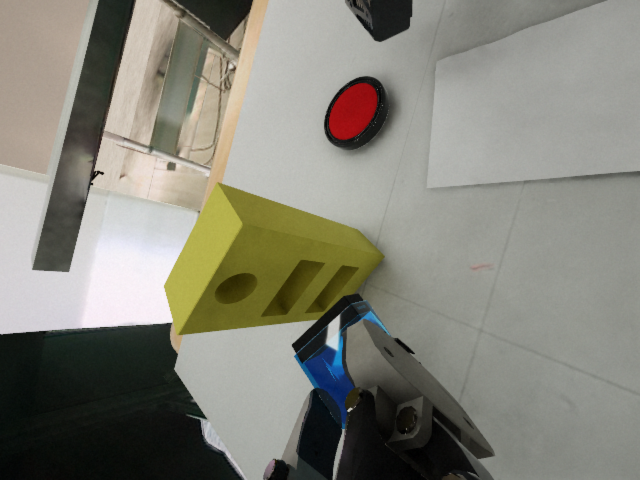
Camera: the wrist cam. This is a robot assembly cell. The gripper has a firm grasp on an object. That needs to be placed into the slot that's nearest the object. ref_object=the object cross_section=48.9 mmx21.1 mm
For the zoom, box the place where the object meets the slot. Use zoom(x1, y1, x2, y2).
zoom(220, 170, 430, 380)
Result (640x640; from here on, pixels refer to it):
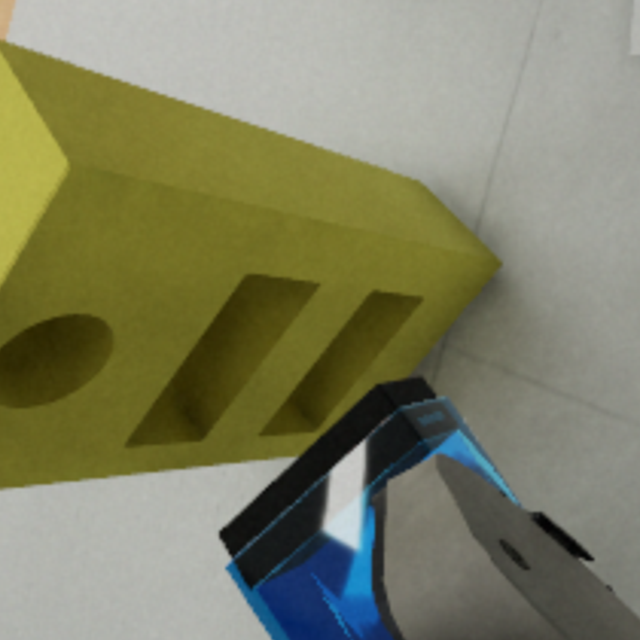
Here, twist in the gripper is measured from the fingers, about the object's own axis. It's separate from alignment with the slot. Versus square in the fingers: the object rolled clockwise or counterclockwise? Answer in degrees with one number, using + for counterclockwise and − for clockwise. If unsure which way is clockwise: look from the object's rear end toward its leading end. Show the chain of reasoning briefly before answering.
Across its leading end, its midline runs from (242, 521) to (399, 375)
Square in the fingers, that would run from (244, 520) to (397, 376)
So it's rolled about 2° clockwise
Answer: -2
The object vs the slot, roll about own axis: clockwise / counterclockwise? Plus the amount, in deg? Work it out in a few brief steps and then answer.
Across its leading end, its midline runs from (242, 521) to (399, 375)
Matched to the slot, that would run from (245, 519) to (396, 376)
So it's rolled about 2° clockwise
Answer: Clockwise, 2°
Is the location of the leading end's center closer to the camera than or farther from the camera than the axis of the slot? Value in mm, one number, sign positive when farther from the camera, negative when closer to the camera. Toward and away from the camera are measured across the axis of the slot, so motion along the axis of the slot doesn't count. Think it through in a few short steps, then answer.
Leading end at (316, 452), slot at (222, 365)
Gap along the axis ≈ 32.9 mm
Pushed straight in, it lands at (234, 330)
Its miss has a component of 21.7 px closer to the camera
Scale that way ≈ 2.37 px/mm
Offset = 21.7 / 2.37 = 9.2 mm
Answer: -9.2
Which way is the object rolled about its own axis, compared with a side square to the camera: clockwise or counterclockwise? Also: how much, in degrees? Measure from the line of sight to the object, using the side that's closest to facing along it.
Counterclockwise, 32°
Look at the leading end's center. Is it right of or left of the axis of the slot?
Right
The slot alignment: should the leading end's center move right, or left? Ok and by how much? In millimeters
Left, 6.2 mm
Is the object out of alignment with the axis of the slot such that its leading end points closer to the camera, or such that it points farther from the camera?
Closer
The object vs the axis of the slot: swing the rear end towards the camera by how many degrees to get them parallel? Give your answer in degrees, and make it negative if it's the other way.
10
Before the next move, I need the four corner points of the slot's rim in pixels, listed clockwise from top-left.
(246, 272), (322, 283), (202, 441), (121, 447)
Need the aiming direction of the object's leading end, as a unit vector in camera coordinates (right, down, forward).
[-0.55, -0.72, 0.43]
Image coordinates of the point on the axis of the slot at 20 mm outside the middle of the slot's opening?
(267, 435)
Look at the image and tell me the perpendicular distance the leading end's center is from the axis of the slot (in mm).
11.0 mm
